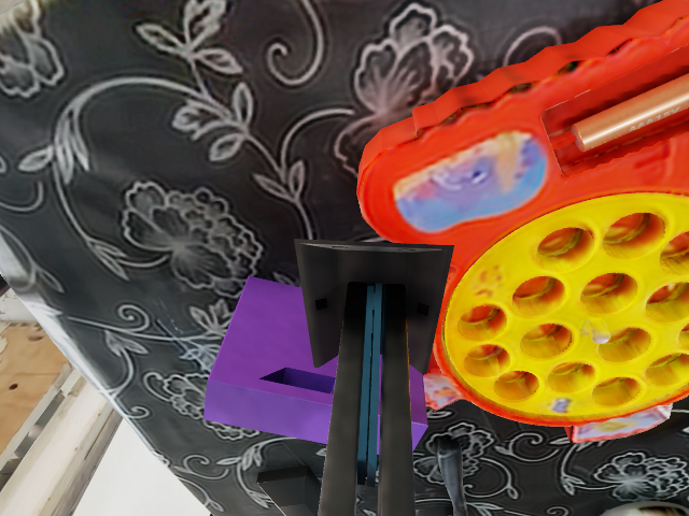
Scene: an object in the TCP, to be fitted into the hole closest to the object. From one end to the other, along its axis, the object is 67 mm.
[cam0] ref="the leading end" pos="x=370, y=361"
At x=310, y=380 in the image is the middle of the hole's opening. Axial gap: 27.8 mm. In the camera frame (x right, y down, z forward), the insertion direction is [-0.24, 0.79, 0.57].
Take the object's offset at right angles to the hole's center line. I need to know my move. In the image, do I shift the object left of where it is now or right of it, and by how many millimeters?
Left of it, 19.7 mm

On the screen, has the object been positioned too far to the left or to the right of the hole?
It has been positioned too far to the right.

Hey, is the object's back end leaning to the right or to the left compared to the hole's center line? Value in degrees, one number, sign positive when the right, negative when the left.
-12

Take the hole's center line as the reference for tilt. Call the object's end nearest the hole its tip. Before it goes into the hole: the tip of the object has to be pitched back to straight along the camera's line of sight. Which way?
Toward the lens

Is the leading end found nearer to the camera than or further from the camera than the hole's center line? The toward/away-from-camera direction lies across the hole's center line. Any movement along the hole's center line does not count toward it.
nearer

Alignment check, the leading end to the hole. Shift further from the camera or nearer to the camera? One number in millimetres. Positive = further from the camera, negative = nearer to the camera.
4.4
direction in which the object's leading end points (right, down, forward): [0.03, 0.68, 0.73]
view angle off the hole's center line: 39°
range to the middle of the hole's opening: 19.5 cm
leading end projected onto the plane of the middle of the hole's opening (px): x=351, y=406
